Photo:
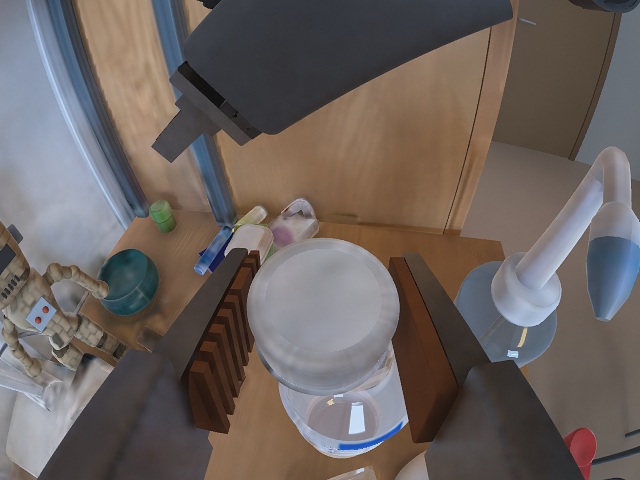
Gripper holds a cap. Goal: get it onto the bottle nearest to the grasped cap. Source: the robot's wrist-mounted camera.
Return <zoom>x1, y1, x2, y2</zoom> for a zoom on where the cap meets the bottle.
<zoom>220, 220, 450, 450</zoom>
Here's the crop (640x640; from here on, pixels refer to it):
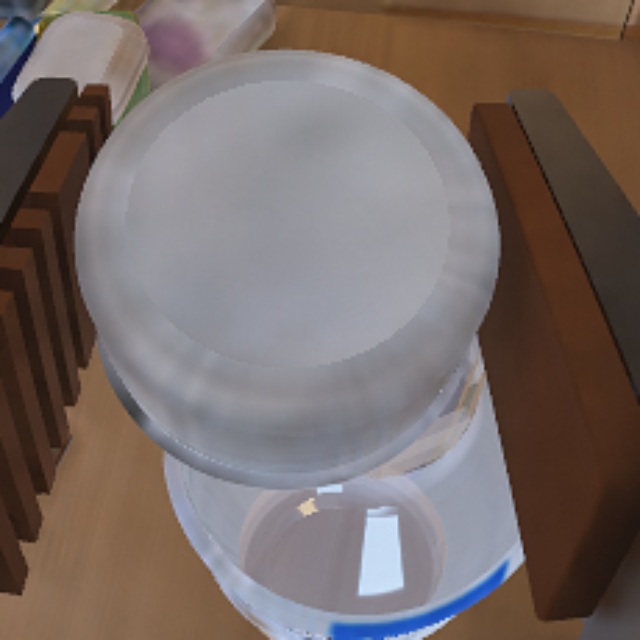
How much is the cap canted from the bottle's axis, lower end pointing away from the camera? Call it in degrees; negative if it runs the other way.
4
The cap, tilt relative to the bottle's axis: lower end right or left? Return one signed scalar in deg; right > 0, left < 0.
-3
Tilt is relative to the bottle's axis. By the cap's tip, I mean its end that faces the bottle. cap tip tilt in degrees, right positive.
-3
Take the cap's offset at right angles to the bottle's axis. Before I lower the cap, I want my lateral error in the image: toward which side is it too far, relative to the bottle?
The left.
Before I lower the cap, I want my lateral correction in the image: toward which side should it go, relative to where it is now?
The right.
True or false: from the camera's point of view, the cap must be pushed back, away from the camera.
True
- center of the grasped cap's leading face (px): (284, 306)
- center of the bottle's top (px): (383, 342)
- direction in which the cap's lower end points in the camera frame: [-0.01, 0.61, 0.79]
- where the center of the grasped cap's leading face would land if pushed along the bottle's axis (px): (291, 393)
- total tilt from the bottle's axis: 5°
